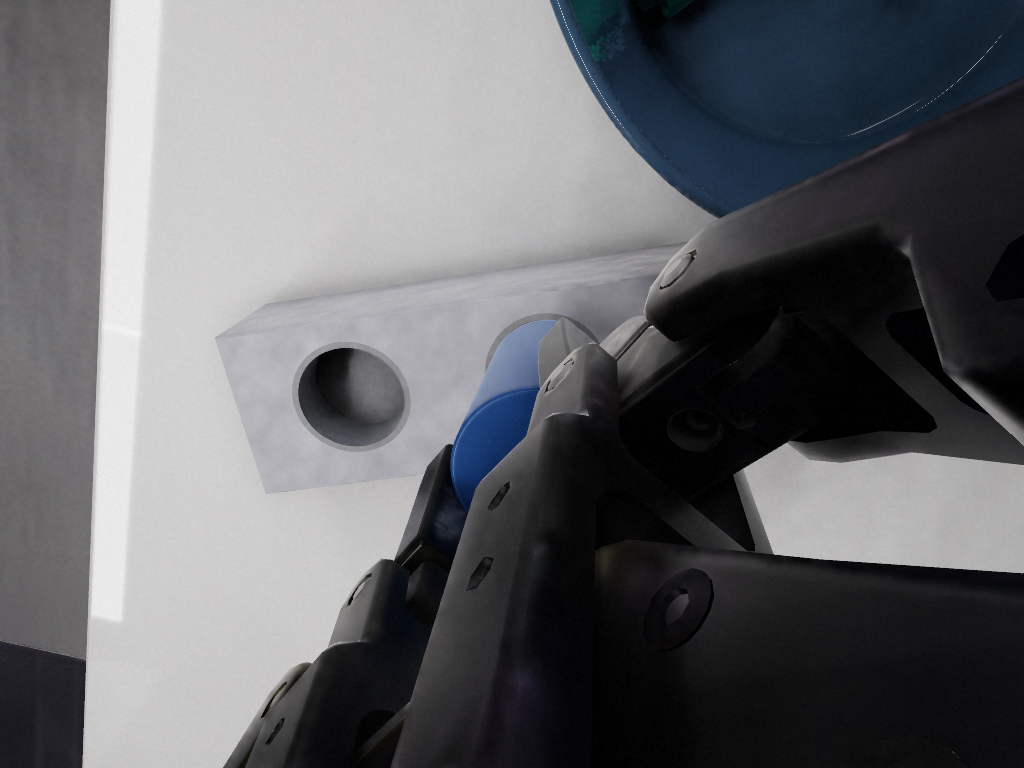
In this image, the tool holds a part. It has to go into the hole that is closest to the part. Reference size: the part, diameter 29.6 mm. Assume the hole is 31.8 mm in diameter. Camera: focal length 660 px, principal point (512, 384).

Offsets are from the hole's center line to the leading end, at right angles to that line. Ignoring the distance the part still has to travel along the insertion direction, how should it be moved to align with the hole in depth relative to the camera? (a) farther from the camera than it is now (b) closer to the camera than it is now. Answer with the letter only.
a

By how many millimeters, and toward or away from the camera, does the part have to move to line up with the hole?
7 mm away from the camera.

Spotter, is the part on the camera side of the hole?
Yes

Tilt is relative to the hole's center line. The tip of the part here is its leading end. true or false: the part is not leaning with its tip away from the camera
false

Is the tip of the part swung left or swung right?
It's swung right.

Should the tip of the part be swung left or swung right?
It should be swung left.

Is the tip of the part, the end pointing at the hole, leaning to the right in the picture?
Yes
